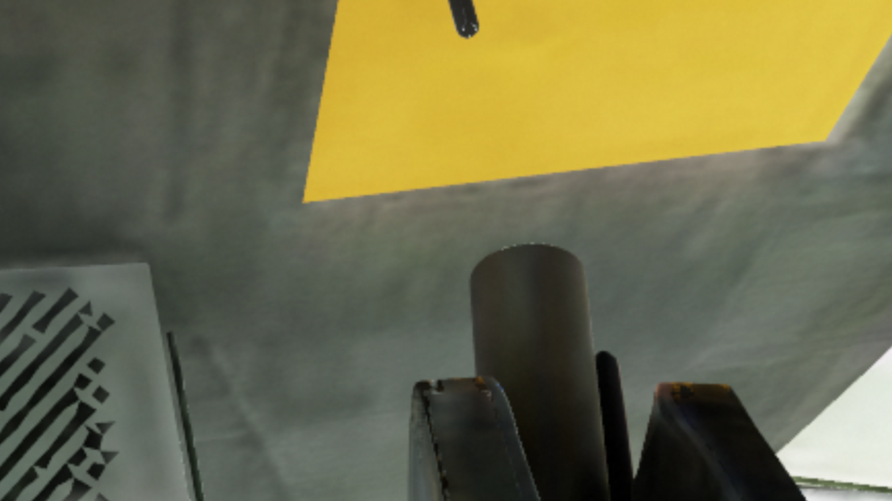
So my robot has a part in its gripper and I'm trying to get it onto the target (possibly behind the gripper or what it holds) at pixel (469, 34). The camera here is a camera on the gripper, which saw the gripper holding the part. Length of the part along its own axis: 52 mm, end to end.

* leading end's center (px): (527, 276)
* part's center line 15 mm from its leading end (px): (538, 395)
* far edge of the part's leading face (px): (534, 308)
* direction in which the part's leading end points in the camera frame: [0.00, -0.84, 0.54]
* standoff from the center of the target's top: 29.4 mm
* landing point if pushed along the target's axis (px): (465, 56)
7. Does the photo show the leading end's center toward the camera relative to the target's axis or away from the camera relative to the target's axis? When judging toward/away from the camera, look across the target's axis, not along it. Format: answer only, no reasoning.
away
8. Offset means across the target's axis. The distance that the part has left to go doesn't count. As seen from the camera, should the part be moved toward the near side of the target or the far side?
near
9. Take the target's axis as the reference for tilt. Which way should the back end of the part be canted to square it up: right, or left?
It should be canted right.
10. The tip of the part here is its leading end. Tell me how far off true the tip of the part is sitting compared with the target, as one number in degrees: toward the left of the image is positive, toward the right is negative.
-8.3°
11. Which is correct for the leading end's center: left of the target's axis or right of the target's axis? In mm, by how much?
1.1 mm left
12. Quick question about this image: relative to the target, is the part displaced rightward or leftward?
It's displaced leftward.
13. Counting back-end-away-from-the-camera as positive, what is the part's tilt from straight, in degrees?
-9.1 degrees
